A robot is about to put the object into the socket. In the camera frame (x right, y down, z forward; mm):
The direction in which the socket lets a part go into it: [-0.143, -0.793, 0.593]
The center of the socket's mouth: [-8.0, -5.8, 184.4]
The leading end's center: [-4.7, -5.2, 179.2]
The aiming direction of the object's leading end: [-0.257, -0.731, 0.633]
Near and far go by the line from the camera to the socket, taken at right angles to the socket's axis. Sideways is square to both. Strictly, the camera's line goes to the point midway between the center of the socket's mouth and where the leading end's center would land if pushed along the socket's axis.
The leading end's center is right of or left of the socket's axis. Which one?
right
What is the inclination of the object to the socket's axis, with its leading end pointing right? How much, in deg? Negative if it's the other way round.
-7
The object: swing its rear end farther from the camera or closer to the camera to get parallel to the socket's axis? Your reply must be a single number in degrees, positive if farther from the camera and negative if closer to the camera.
+4
